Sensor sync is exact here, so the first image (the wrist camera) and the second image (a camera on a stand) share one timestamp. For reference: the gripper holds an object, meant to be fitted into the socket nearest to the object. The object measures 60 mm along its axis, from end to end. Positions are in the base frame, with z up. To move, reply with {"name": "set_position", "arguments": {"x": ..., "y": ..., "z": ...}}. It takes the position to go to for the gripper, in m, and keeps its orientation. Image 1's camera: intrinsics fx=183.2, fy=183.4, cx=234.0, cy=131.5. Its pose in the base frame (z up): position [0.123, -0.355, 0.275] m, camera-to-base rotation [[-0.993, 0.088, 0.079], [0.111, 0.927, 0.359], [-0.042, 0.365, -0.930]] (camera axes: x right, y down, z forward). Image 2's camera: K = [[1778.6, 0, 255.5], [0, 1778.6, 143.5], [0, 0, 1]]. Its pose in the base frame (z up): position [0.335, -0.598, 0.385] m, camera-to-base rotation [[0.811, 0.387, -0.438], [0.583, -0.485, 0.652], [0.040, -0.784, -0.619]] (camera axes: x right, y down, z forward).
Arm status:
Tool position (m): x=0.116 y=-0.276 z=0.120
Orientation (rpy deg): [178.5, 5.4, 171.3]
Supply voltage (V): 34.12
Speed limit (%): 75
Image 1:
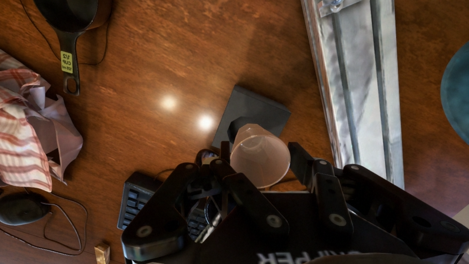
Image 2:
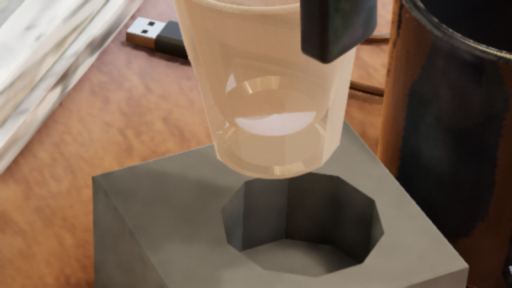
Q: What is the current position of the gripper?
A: x=0.116 y=-0.276 z=0.120
